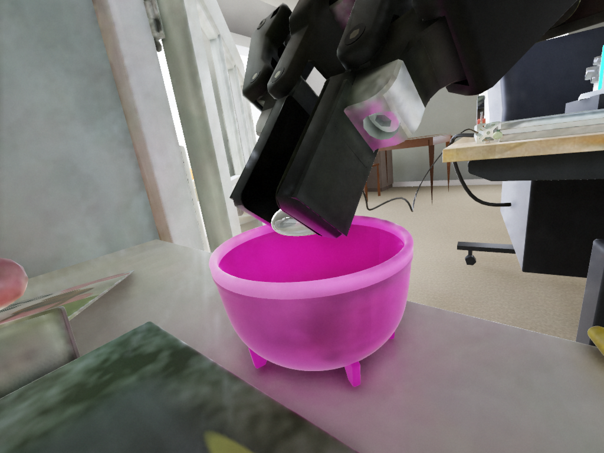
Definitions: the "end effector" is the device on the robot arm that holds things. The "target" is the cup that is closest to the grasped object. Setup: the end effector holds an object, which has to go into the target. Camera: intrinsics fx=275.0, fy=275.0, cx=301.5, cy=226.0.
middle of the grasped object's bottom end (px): (305, 229)
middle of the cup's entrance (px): (308, 239)
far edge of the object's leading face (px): (304, 223)
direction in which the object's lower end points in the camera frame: [0.11, 0.97, 0.22]
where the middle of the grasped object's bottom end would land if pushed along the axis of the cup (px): (306, 240)

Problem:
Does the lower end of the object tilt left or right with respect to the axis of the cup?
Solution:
left

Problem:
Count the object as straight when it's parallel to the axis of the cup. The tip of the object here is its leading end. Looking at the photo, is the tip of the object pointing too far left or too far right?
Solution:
It's pointing too far left.

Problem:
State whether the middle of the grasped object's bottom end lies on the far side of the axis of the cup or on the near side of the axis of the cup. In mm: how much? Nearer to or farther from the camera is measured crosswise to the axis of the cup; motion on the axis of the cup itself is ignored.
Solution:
0 mm

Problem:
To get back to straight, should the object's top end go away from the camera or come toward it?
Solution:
Toward

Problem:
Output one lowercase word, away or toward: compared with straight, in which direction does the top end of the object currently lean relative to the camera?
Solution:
away
